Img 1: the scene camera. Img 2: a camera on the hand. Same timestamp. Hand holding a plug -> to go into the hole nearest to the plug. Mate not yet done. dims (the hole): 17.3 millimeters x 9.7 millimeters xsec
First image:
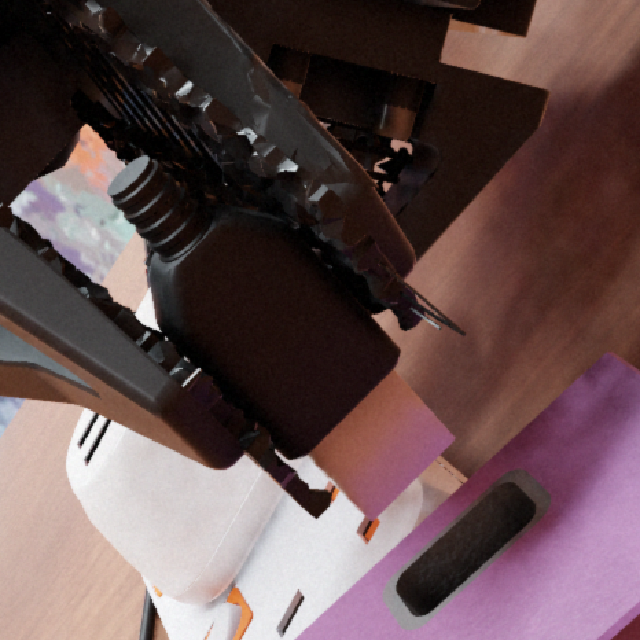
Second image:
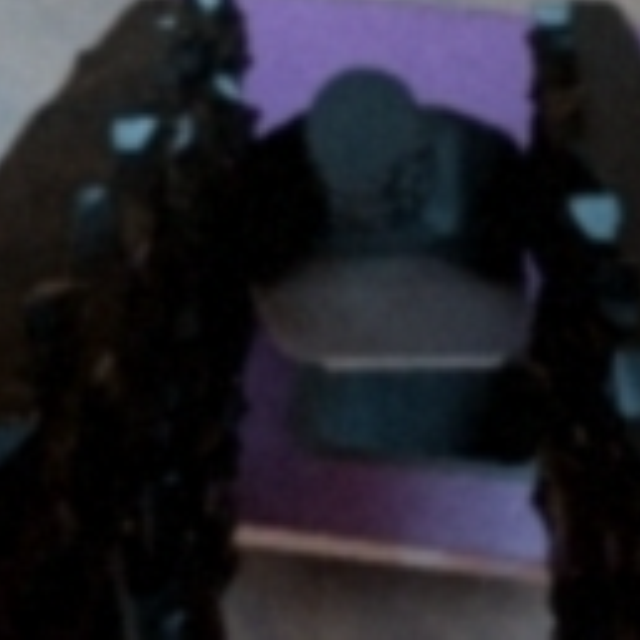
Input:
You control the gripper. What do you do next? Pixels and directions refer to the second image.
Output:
Tilt the plug's back end 3.4° toward the bottom of the picture, pivoting on its leading end. Twist it 6.5° clockwise, as seen from its back end. Move the plug 1.0 mm to the right and 1.4 mm toward the bottom of the picture. Then guide it straight in.
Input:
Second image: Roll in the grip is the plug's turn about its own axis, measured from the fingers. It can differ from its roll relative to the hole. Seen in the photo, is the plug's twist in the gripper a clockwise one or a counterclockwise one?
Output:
It's a clockwise twist.
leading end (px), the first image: [405, 473]
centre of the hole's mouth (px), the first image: [464, 548]
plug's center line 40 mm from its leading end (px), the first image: [151, 200]
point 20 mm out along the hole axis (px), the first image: [343, 426]
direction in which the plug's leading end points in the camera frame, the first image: [0.65, 0.64, 0.40]
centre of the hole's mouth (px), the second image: [434, 378]
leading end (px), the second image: [414, 330]
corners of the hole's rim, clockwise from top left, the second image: [330, 291], [557, 318], [545, 470], [306, 441]
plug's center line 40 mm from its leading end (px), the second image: [366, 143]
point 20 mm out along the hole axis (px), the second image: [424, 335]
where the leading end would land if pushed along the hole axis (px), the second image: [421, 356]
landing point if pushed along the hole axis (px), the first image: [476, 545]
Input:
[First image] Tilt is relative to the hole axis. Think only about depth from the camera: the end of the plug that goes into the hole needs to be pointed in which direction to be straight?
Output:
Toward the camera
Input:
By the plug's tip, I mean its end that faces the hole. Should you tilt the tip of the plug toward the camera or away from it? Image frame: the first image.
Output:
toward
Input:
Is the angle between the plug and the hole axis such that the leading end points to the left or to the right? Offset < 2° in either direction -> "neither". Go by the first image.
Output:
neither
